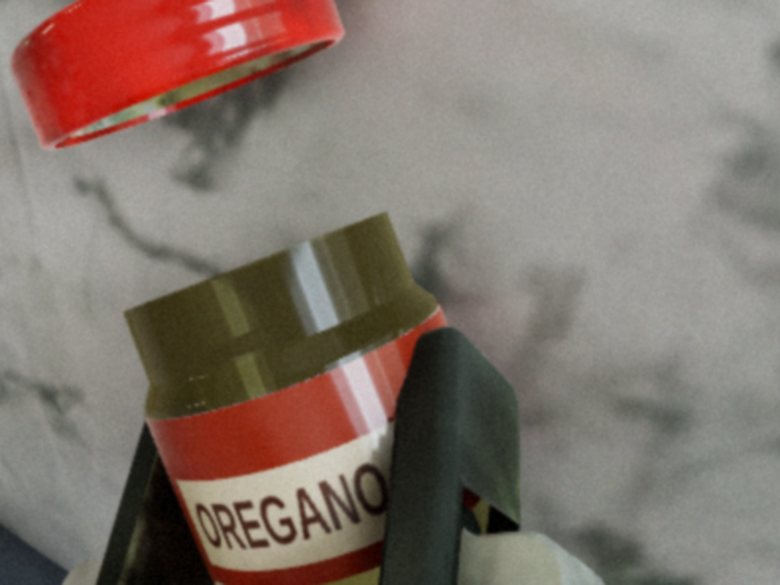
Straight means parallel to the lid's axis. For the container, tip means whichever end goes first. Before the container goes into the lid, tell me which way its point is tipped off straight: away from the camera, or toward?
Away

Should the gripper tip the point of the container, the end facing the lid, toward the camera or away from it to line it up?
Toward the camera

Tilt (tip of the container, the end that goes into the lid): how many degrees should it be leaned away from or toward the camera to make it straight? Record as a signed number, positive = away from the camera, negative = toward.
-11°
